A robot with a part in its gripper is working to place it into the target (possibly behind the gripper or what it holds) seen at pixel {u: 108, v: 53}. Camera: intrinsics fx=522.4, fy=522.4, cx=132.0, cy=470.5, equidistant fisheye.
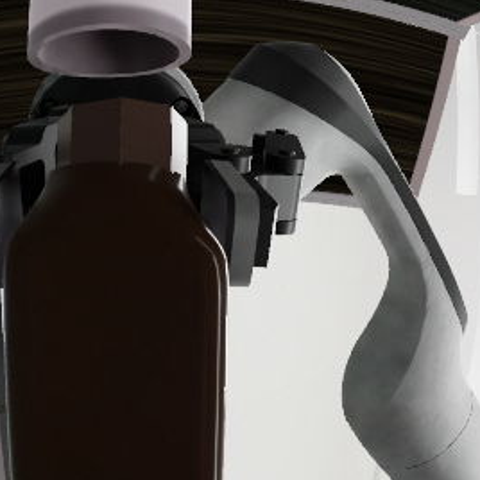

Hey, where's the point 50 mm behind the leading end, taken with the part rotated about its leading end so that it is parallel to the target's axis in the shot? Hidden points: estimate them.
(123, 319)

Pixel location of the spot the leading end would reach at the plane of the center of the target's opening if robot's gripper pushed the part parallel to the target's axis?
(122, 63)

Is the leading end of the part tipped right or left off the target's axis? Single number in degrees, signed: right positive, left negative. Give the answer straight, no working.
1

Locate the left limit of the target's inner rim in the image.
(37, 57)

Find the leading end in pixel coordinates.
(122, 120)

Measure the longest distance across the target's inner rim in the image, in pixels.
142 px

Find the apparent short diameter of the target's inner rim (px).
44 px

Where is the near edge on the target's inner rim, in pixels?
(107, 28)

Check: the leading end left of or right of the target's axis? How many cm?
Right, 0.31 cm

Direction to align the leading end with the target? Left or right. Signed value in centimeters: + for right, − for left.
-0.31

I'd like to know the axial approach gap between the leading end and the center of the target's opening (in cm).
1.56 cm

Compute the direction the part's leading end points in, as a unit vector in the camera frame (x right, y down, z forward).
[0.01, -0.95, -0.30]

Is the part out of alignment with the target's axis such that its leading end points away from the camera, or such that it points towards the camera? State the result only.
Away

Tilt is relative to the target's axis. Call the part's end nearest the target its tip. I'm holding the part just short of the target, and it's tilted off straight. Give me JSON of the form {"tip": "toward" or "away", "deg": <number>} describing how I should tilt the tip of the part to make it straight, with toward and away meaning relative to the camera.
{"tip": "toward", "deg": 8}

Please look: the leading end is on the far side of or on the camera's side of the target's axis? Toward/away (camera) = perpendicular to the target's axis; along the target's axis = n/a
Far side
